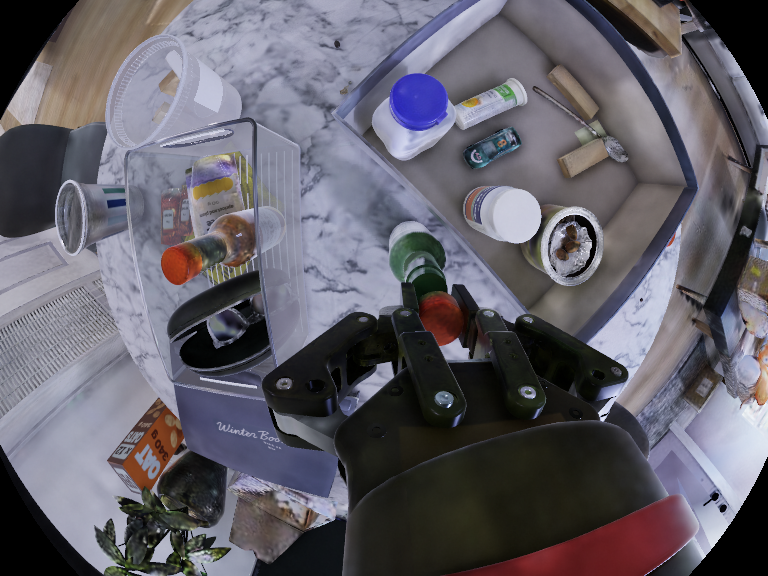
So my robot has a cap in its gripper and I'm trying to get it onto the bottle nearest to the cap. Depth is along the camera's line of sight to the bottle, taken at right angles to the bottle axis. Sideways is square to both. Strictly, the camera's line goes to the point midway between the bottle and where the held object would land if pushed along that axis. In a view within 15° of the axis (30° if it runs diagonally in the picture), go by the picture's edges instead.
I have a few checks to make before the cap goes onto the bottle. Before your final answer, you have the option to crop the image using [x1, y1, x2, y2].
[390, 250, 490, 350]
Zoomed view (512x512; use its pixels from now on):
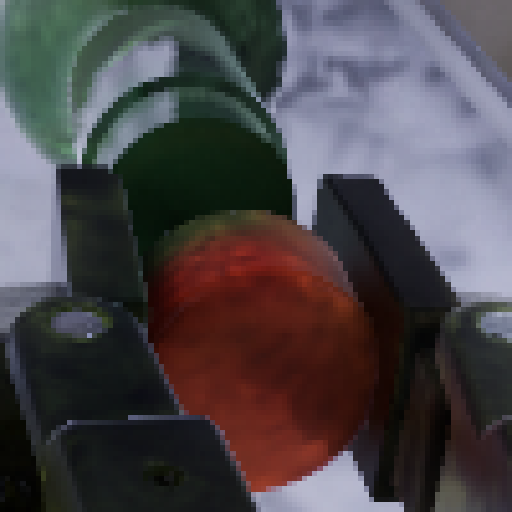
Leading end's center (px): (233, 318)
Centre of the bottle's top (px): (197, 214)
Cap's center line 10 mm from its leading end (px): (250, 364)
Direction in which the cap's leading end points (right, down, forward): [-0.01, -0.40, 0.92]
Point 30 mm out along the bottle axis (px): (234, 321)
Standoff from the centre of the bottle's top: 10.8 mm
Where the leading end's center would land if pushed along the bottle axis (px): (220, 280)

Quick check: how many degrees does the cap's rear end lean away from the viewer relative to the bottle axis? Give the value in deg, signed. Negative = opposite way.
5

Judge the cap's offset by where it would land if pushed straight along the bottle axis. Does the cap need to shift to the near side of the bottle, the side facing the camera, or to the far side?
near

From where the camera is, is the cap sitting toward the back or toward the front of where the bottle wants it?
back
